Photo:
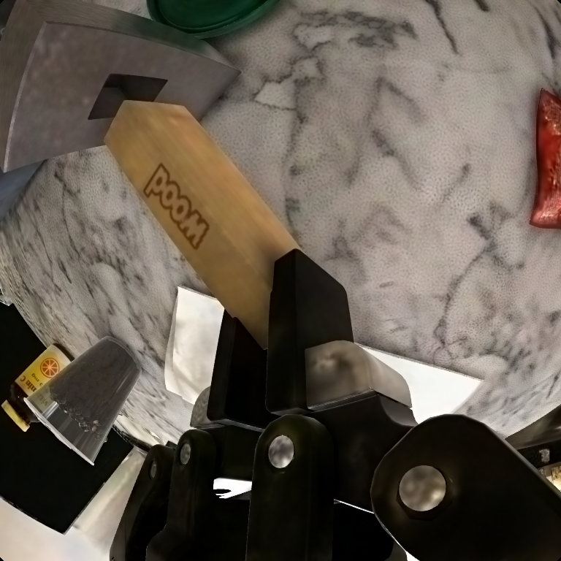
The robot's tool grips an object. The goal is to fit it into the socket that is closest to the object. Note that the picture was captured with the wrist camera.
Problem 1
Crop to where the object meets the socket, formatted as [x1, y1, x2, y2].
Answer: [0, 0, 350, 350]
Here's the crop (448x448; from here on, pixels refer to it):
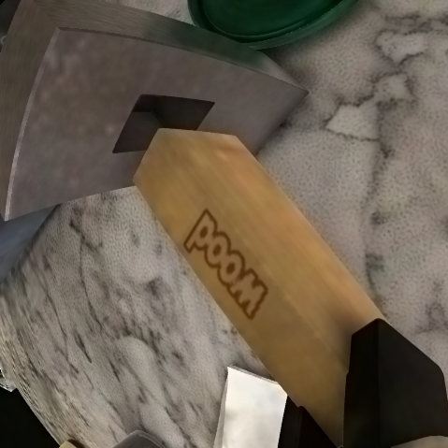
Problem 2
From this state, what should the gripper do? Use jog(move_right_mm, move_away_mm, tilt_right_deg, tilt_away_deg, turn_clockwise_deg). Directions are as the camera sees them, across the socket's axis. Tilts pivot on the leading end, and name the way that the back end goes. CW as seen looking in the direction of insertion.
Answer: jog(1.5, 2.5, 4, 5, 1)
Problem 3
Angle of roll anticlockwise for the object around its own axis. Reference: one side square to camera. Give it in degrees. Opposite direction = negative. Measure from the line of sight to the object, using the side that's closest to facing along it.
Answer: 34
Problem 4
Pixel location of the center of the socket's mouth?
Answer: (165, 124)
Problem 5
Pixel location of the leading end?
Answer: (185, 154)
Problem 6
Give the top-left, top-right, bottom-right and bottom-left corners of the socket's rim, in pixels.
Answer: (140, 93), (215, 102), (185, 147), (111, 153)
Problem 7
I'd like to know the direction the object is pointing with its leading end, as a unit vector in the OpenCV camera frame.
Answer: [-0.61, -0.78, -0.11]
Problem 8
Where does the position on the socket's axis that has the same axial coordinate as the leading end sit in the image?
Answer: (193, 154)
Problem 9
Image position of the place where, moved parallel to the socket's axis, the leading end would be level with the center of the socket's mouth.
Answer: (157, 124)
